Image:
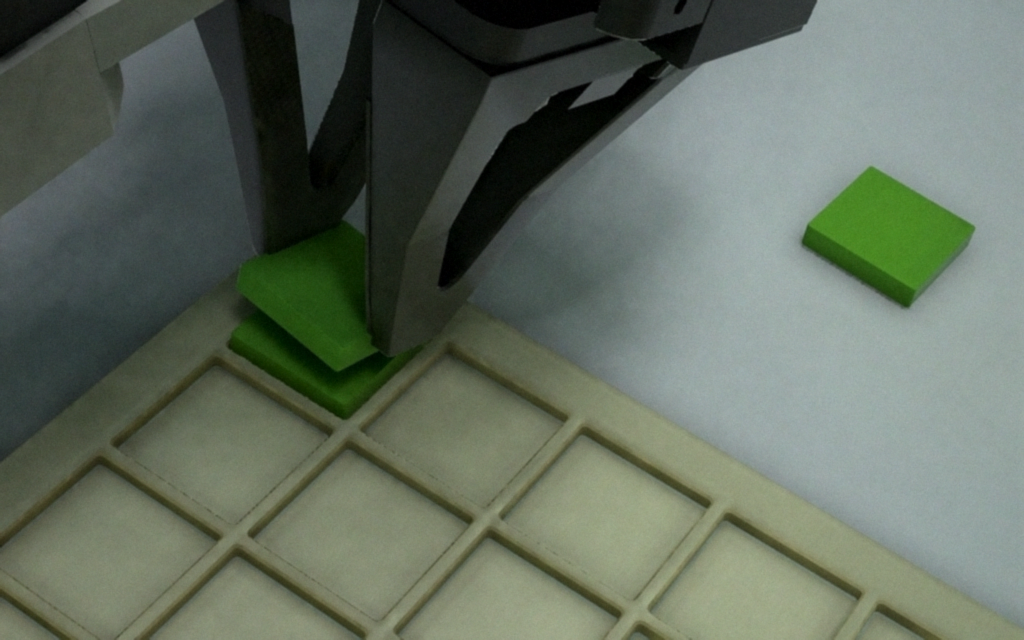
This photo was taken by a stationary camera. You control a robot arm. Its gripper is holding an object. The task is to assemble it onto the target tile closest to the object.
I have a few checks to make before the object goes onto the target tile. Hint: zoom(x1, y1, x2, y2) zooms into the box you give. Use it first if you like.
zoom(130, 160, 520, 550)
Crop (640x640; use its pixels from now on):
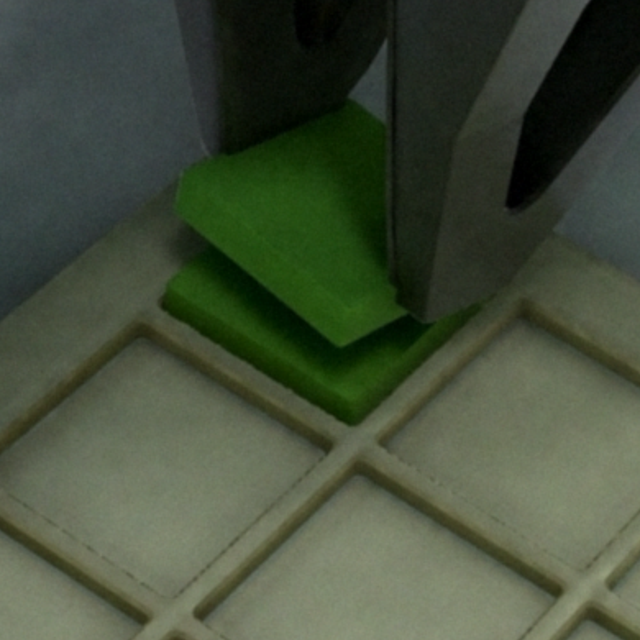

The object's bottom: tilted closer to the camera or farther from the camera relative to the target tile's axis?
Closer

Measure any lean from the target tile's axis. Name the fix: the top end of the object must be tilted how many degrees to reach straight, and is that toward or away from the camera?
8 degrees toward the camera

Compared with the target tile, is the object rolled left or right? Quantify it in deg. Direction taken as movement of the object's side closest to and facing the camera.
Left, 8°

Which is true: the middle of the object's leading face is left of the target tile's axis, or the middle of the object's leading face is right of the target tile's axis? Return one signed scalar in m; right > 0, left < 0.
0.0005

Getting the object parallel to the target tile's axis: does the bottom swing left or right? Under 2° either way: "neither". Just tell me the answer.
Right

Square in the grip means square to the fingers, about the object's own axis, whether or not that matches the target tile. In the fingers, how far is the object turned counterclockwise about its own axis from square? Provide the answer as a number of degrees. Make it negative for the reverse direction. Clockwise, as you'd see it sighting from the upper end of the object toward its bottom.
1

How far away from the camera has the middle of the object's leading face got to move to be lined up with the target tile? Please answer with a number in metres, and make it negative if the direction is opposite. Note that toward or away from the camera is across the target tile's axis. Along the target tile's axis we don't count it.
0.0005

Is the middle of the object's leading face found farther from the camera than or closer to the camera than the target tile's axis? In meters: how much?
Closer, 0.0005 m

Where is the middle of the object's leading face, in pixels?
(340, 237)

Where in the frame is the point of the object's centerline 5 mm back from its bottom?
(349, 200)

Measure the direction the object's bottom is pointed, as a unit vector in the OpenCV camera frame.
[-0.26, 0.75, 0.61]

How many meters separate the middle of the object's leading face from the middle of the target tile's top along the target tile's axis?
0.0064 m

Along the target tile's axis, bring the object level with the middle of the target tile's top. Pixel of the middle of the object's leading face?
(336, 278)

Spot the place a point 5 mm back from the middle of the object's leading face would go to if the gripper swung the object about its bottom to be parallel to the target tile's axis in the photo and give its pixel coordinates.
(342, 204)
